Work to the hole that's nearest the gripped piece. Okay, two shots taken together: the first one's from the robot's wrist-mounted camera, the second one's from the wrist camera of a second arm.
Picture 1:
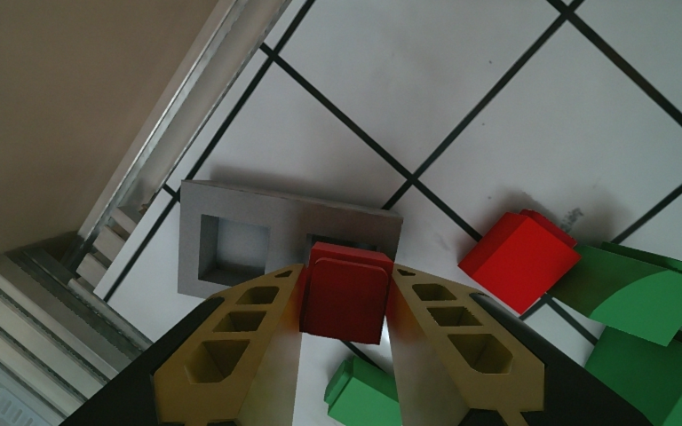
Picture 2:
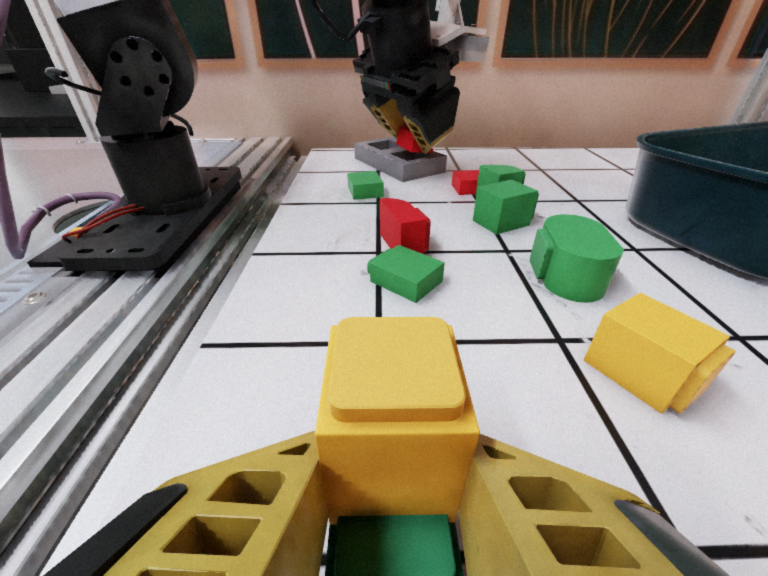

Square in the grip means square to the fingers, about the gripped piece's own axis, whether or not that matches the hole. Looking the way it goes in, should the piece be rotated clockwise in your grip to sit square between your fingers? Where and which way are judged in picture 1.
No
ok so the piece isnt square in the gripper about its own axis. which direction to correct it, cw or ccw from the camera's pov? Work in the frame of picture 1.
ccw
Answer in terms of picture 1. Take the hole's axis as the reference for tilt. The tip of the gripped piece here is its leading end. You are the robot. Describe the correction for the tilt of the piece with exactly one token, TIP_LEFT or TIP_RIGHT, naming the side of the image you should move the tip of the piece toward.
TIP_RIGHT
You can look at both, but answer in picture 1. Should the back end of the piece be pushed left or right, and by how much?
Left, 4.4°
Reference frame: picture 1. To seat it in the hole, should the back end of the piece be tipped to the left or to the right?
left
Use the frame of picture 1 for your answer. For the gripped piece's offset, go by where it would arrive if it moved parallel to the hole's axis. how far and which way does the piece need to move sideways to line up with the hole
3.8 mm left
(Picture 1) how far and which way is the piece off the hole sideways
3.8 mm right
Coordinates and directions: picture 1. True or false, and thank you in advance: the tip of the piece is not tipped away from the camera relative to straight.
False
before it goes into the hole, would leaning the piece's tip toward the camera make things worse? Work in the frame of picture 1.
no
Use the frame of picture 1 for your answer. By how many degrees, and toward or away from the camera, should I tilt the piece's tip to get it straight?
9.6 degrees, toward the camera.
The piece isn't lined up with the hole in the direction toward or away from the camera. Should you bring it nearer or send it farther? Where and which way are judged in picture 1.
Farther
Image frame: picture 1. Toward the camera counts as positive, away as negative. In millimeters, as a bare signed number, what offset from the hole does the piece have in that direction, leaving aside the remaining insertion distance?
1.6
